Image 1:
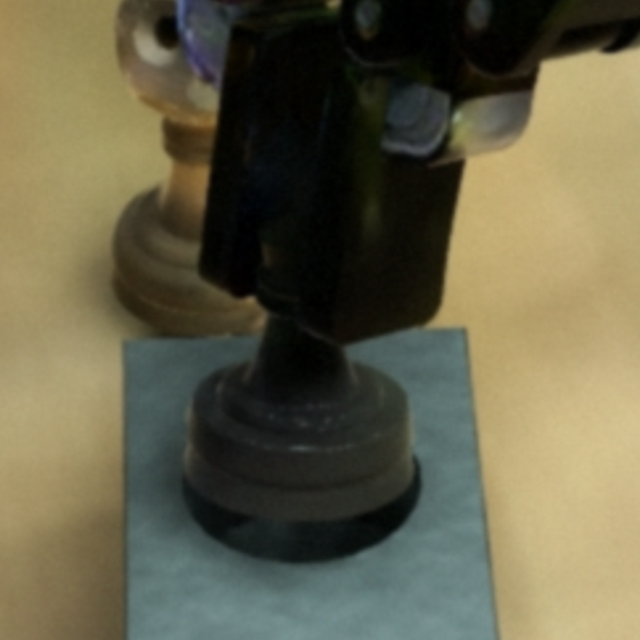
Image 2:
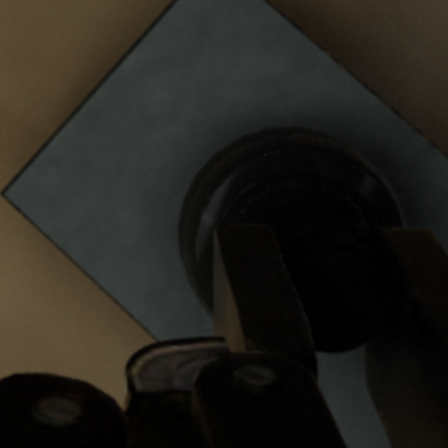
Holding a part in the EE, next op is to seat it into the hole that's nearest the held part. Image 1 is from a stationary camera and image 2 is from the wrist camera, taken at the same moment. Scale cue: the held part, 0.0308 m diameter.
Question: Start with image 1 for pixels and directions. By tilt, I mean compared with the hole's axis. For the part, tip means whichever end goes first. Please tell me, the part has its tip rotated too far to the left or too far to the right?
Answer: Too far to the left.
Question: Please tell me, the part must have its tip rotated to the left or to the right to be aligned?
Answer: To the right.
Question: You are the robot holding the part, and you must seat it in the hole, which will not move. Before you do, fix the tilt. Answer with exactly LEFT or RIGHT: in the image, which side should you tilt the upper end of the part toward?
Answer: LEFT
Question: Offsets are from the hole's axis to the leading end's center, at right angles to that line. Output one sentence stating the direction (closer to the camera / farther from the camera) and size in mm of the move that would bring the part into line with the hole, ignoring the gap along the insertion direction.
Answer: Move it 2 mm farther from the camera.
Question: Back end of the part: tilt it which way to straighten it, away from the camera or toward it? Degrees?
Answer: Toward the camera, 14°
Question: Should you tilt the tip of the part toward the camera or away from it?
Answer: away
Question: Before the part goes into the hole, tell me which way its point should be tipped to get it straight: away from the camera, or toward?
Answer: Away
